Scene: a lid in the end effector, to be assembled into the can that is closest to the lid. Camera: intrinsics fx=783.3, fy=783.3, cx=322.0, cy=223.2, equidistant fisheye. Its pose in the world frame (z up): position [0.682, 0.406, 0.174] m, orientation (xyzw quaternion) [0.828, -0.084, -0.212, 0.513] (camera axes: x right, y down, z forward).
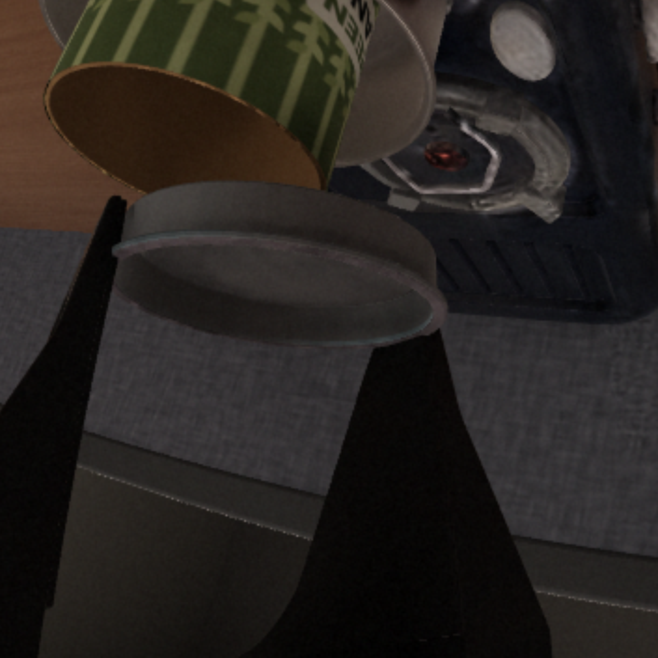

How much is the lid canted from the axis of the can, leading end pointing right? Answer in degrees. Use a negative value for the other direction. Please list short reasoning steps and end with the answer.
Leading end at (278, 249)
10 mm back along its center line: (271, 300)
If it were straight, that would be at (263, 298)
The difference has a component of 8.7 px right
At about 5.45 px/mm, that's 8.7 / 5.45 = 1.6 mm
Its rear end leans asin(1.6 / 10) = 9° that way, so its leading end points left
Final answer: -9
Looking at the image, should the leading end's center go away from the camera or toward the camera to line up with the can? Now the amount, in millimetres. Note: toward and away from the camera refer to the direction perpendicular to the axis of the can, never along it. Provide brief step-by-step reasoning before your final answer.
Leading end at (278, 249), can at (181, 152)
Gap along the axis ≈ 17.5 mm
Pushed straight in, it lands at (304, 168)
Its miss has a component of 26.5 px toward the camera
Scale that way ≈ 2.1 px/mm
Offset = 26.5 / 2.1 = 12.6 mm
Final answer: 12.6 mm away
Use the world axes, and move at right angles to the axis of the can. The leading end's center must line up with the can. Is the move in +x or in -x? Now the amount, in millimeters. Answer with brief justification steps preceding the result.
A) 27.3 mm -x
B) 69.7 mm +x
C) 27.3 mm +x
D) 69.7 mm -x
Move right ≈ -24.5 mm, along [0.81, -0.59, 0.00]
Move away from the camera ≈ 12.6 mm, along [-0.59, -0.81, 0.00]
x: -24.5 × 0.81 + 12.6 × -0.59 = -27.3 mm
Final answer: A
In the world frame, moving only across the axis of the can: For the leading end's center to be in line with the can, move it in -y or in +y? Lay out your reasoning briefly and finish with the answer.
Move right ≈ -24.5 mm, along [0.81, -0.59, 0.00]
Move away from the camera ≈ 12.6 mm, along [-0.59, -0.81, 0.00]
y: -24.5 × -0.59 + 12.6 × -0.81 = 4.2 mm
Final answer: +y
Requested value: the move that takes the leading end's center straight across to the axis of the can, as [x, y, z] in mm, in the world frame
[-27.3, 4.2, 0.0]
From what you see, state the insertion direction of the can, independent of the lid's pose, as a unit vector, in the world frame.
[0.00, 0.00, -1.00]
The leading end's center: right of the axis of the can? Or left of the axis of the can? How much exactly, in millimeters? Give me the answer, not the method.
24.5 mm right
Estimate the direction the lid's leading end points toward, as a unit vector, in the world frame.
[-0.15, 0.07, -0.99]
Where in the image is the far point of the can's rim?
(172, 203)
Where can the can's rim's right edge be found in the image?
(316, 201)
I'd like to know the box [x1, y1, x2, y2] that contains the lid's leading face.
[124, 179, 436, 298]
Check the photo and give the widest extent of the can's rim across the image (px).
288
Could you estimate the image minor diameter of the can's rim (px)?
120
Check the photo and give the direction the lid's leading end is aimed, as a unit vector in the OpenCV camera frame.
[0.11, -0.92, 0.38]
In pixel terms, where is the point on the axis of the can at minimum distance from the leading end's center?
(152, 227)
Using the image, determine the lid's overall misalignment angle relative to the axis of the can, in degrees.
9
